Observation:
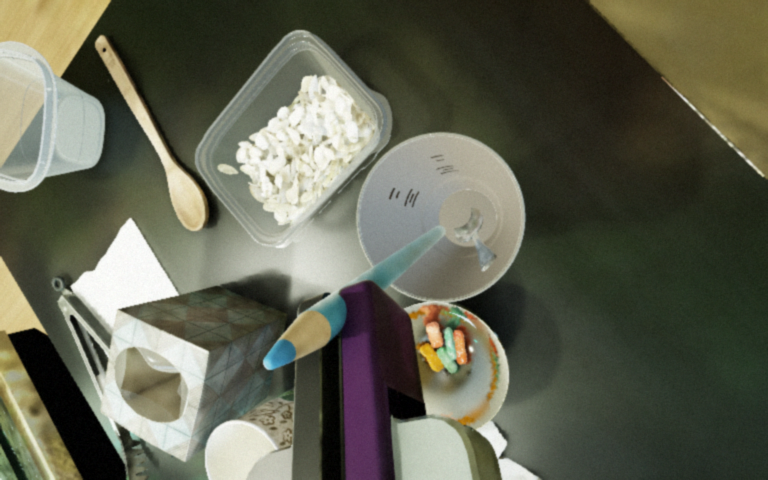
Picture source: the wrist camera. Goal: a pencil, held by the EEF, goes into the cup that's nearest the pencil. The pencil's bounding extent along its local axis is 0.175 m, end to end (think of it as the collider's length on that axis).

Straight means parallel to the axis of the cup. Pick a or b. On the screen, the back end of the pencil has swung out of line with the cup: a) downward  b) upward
a
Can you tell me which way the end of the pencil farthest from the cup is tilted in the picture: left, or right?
Right
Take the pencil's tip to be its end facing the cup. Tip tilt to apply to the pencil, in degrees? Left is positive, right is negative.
-2°
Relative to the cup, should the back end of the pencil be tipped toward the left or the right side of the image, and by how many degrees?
Toward the left side, 2 degrees
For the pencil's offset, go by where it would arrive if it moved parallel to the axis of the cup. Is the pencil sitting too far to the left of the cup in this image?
No
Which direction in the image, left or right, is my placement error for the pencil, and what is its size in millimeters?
Right, 3.4 mm
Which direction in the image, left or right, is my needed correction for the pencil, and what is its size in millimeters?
Left, 3.4 mm
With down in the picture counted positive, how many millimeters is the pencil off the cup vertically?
7.0 mm
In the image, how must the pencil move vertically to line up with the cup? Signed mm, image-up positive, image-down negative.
+7.0 mm
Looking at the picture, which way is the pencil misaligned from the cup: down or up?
Down
